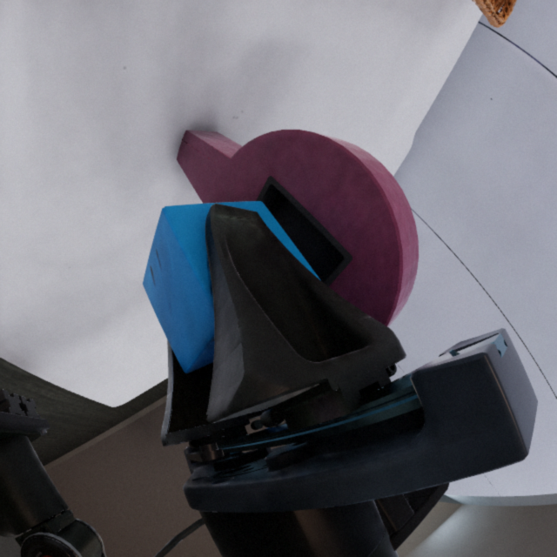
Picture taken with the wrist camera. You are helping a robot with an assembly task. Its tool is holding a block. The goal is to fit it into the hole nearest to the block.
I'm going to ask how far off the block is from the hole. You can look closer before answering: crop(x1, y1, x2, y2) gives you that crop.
crop(80, 80, 410, 410)
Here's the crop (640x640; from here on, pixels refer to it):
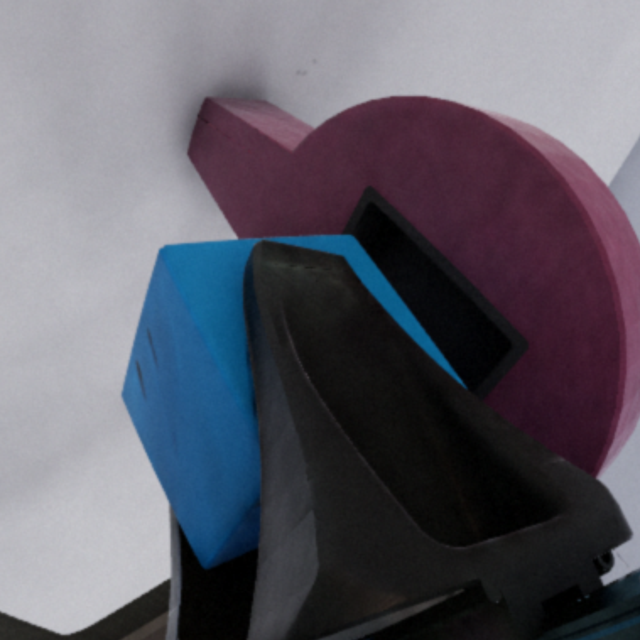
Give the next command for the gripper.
Tilt the block's rear end 4° toward the bottom of the picture, pivoting on its leading end. Twist it 4° anticlockwise, as seen from its rear end. Shift the block 5.3 mm toward the top of the picture and 2.3 mm toward the viewer. Then push it straight in.
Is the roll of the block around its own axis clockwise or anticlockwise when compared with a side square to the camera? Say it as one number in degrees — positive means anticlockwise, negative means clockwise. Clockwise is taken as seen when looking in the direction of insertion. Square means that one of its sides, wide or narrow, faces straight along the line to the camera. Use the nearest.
27
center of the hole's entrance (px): (387, 341)
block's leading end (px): (358, 373)
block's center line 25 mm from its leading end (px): (277, 395)
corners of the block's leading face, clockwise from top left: (353, 231), (475, 395), (364, 499), (277, 358)
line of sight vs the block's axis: 48°
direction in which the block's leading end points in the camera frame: [0.69, -0.21, 0.69]
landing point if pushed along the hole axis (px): (388, 362)
